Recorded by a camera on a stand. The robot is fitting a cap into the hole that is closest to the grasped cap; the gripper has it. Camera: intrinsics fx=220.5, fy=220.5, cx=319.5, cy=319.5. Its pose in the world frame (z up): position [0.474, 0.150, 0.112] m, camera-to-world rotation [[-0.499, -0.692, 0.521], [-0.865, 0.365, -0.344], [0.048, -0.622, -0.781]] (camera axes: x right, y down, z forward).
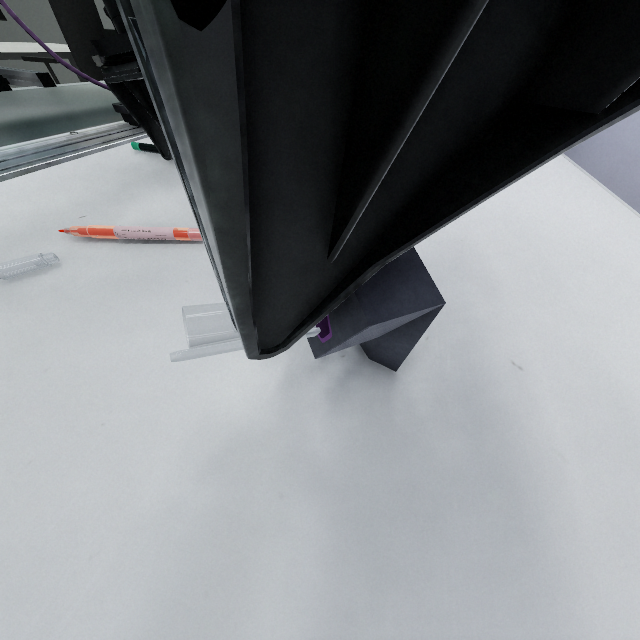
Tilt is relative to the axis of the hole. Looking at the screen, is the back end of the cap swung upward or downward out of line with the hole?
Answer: upward

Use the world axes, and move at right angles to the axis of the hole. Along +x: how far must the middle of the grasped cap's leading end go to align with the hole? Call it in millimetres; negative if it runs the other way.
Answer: 0

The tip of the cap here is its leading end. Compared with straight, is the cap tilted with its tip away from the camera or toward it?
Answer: It's tilted with its tip away from the camera.

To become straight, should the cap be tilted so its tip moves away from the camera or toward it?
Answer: It should be tilted so its tip moves toward the camera.

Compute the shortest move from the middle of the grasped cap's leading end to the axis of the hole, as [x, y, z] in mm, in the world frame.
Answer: [-0.5, -0.2, 0.6]

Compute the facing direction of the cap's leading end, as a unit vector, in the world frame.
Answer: [-0.02, -0.95, -0.32]
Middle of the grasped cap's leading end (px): [311, 315]
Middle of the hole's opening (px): [316, 313]
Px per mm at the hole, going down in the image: 2.7
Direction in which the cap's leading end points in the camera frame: [0.81, -0.14, 0.56]
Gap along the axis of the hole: 2 mm
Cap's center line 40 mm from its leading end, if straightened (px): [186, 343]
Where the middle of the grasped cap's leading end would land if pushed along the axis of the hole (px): [315, 314]
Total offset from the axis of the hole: 1 mm
